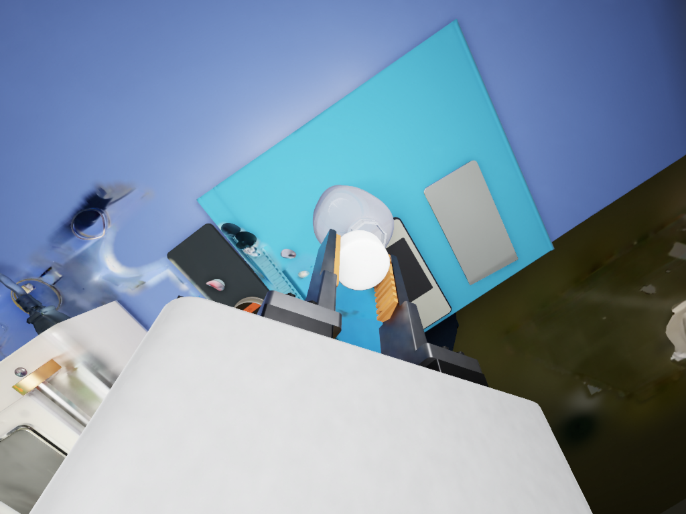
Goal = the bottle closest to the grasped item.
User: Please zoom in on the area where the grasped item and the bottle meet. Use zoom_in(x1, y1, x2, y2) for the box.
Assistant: zoom_in(290, 200, 400, 310)
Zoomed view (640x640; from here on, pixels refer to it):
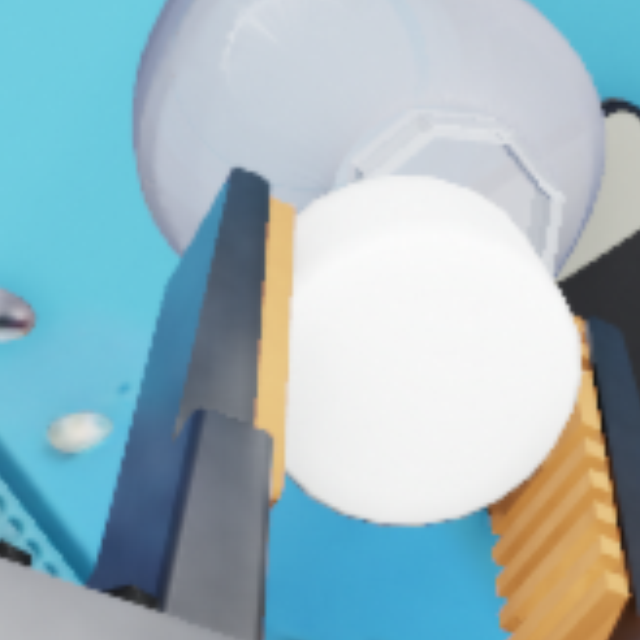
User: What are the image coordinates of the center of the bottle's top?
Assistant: [459, 229]
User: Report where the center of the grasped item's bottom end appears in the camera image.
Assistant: [393, 316]
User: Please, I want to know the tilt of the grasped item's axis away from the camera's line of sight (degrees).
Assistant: 26 degrees
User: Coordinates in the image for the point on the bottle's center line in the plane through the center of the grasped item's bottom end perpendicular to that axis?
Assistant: [513, 278]
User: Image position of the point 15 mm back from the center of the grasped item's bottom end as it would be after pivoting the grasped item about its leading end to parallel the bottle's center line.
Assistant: [422, 357]
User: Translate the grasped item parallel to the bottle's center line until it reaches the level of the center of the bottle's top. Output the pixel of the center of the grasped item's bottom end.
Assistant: [355, 262]
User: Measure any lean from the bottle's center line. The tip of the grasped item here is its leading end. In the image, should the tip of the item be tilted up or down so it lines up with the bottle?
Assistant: down
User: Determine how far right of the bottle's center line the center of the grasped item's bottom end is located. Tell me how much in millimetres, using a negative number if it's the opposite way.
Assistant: -11.9
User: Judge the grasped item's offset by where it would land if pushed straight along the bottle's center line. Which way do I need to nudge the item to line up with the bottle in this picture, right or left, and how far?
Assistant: Right, 11.9 mm
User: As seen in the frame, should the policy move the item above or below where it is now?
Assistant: Above
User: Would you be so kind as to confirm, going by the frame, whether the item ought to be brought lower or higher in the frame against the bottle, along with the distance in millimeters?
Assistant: Higher, 3.5 mm
